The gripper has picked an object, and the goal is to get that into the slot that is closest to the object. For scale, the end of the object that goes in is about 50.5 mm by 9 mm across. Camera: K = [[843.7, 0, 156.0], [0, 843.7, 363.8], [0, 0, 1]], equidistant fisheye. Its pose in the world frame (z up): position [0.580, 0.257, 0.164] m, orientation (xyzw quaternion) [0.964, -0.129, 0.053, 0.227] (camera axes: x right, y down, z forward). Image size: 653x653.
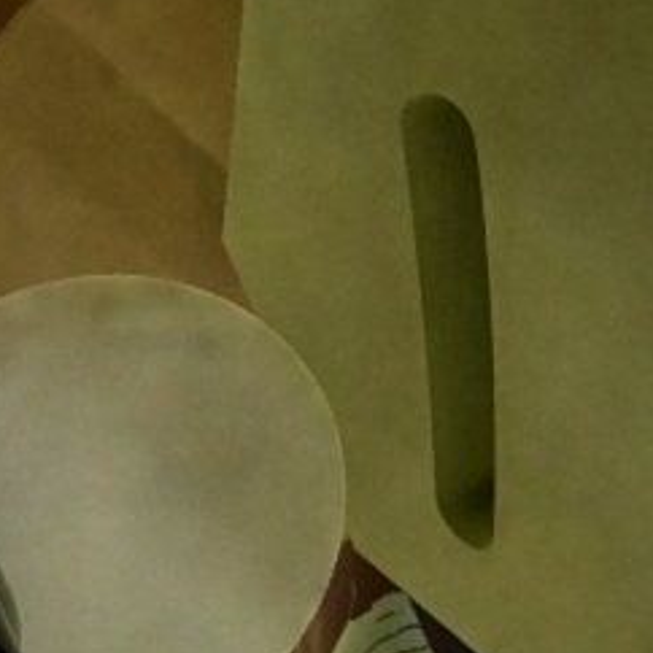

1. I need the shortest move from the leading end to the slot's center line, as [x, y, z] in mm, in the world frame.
[0.6, 4.9, 2.2]
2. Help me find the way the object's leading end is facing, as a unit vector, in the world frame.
[0.96, 0.01, -0.28]
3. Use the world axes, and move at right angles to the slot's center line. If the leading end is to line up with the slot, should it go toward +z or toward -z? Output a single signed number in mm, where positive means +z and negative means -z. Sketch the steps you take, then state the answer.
Move toward the bottom of the picture ≈ -2.5 mm, along [0.16, -0.79, 0.59]
Move further from the camera ≈ -4.8 mm, along [-0.21, -0.61, -0.77]
z: -2.5 × 0.59 + -4.8 × -0.77 = 2.2 mm
=> 2.2
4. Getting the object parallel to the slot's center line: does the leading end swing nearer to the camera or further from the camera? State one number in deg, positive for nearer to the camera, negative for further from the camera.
1
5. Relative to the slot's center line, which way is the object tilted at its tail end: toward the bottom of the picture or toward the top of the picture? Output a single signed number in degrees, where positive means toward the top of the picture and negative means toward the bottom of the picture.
-1
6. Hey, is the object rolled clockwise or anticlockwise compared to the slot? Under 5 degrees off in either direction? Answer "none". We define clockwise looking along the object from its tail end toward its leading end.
none
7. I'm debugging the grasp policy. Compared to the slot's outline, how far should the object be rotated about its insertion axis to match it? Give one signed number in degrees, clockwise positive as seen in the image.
4°
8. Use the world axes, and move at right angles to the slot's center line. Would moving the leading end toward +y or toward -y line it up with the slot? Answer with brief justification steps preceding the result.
Move toward the bottom of the picture ≈ -2.5 mm, along [0.16, -0.79, 0.59]
Move further from the camera ≈ -4.8 mm, along [-0.21, -0.61, -0.77]
y: -2.5 × -0.79 + -4.8 × -0.61 = 4.9 mm
=> +y
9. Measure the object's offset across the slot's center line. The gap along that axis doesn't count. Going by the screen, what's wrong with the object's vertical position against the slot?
It's low
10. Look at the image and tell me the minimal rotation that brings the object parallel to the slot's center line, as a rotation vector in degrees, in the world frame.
[0, -1, 0]
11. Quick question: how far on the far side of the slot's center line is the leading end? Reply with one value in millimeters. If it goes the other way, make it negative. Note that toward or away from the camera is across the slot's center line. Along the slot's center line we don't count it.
4.8
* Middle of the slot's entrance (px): [457, 349]
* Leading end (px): [333, 440]
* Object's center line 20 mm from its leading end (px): [154, 532]
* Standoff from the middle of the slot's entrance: 14.9 mm
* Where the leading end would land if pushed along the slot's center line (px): [445, 382]
